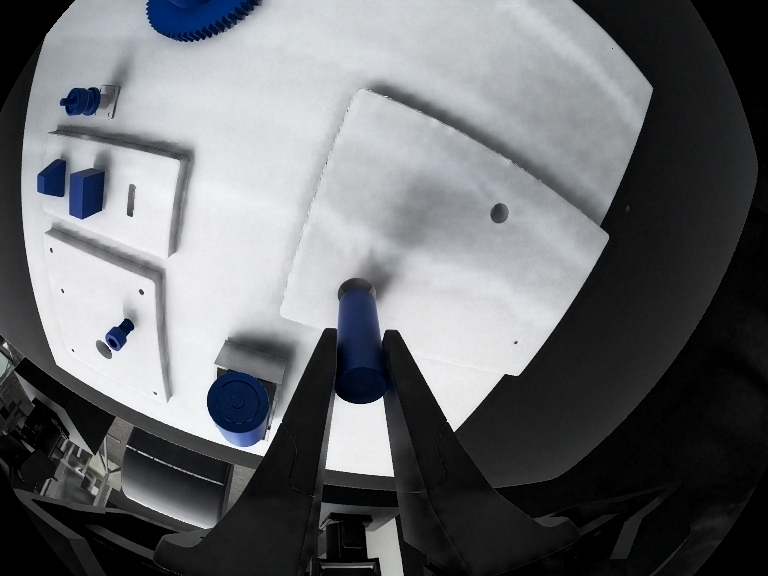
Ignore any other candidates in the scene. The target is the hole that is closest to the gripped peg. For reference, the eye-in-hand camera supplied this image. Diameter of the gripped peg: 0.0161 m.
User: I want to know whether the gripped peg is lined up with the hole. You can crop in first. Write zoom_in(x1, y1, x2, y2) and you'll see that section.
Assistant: zoom_in(260, 240, 440, 420)
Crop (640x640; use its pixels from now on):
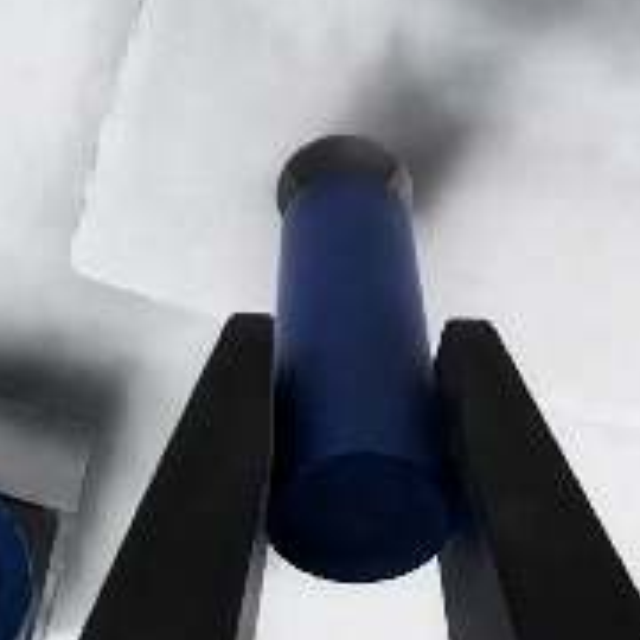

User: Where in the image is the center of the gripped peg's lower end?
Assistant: (346, 231)

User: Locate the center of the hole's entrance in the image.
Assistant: (344, 195)

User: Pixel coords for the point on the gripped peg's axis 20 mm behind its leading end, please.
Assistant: (350, 326)

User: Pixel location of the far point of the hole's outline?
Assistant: (346, 252)

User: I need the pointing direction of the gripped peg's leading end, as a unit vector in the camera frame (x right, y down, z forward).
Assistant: [-0.10, -0.45, 0.89]

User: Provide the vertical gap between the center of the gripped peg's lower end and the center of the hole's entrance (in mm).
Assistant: 5.1

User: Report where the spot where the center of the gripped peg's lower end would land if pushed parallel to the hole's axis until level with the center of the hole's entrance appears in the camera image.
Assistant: (345, 210)

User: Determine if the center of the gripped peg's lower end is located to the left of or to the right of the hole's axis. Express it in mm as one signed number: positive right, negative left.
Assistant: +0.1

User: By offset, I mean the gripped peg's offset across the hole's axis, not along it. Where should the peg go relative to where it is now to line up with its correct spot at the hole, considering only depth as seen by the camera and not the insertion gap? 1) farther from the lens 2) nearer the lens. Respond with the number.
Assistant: 2

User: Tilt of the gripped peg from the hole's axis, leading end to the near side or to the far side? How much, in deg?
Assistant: 1.3 degrees to the far side

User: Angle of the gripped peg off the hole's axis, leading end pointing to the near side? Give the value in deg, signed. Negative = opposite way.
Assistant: -1.3

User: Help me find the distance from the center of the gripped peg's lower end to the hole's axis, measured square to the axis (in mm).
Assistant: 2.1
